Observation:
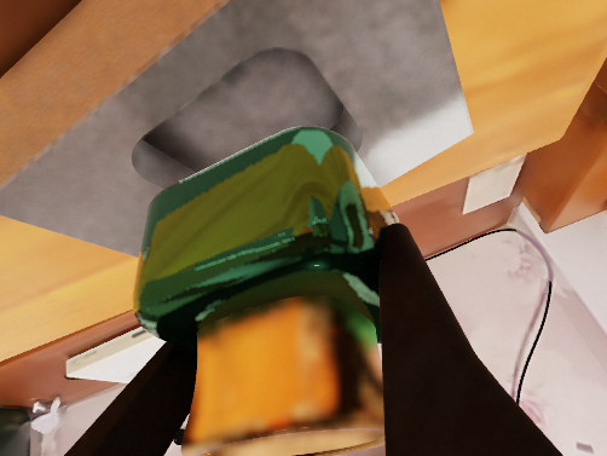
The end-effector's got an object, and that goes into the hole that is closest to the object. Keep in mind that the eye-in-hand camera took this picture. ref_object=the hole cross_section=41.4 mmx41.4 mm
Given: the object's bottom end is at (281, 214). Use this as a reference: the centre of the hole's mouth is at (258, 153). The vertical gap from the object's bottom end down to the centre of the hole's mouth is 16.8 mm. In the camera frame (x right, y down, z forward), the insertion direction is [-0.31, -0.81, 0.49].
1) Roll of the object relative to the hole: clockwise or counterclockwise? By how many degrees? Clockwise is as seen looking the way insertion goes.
Clockwise, 2°
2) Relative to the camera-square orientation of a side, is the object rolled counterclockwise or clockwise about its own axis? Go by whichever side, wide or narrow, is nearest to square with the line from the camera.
Counterclockwise
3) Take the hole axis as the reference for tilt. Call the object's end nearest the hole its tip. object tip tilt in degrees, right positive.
12
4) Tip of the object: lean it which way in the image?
Left
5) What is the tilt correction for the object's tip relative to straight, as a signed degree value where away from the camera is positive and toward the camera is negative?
-6°
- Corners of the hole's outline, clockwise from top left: (109, 161), (287, 25), (373, 147), (241, 228)
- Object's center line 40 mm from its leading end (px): (298, 441)
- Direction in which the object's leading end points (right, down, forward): [-0.10, -0.81, 0.57]
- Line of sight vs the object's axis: 53°
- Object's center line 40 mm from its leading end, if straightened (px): (356, 429)
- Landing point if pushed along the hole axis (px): (259, 153)
